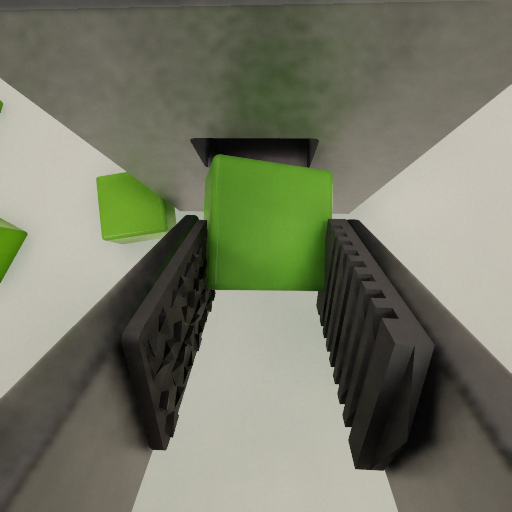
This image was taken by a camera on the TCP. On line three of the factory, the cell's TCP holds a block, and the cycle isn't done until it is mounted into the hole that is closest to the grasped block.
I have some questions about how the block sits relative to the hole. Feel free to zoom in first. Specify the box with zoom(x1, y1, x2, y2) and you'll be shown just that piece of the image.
zoom(120, 80, 370, 330)
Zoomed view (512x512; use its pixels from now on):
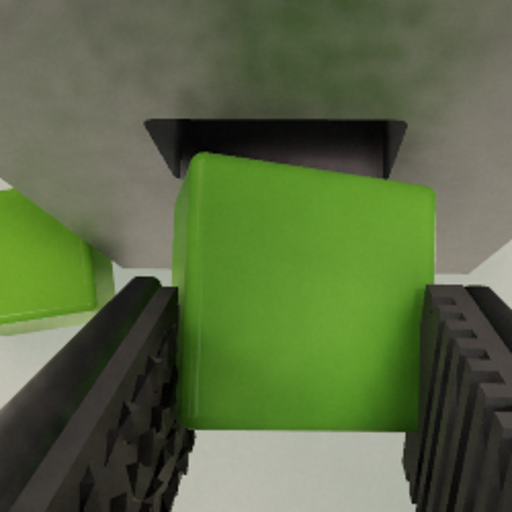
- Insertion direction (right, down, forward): [0.03, -1.00, 0.07]
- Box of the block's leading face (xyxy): [173, 145, 441, 222]
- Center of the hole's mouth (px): (277, 153)
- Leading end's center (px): (300, 190)
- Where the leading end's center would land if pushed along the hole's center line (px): (301, 151)
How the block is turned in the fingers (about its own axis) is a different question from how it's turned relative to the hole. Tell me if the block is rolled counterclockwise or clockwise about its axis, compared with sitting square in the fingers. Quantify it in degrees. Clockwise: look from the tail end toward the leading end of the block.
Clockwise, 19°
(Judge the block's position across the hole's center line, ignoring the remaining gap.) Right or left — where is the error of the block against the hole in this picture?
Right
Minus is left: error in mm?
3.0 mm
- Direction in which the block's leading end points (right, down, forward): [0.03, -1.00, 0.05]
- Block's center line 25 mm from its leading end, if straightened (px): (295, 394)
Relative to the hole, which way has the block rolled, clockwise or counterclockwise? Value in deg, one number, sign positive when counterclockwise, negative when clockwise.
-19
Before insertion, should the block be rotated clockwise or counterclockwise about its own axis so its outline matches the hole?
Counterclockwise
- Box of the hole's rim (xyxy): [140, 118, 410, 181]
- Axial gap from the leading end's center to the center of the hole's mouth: 4.9 mm
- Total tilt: 1°
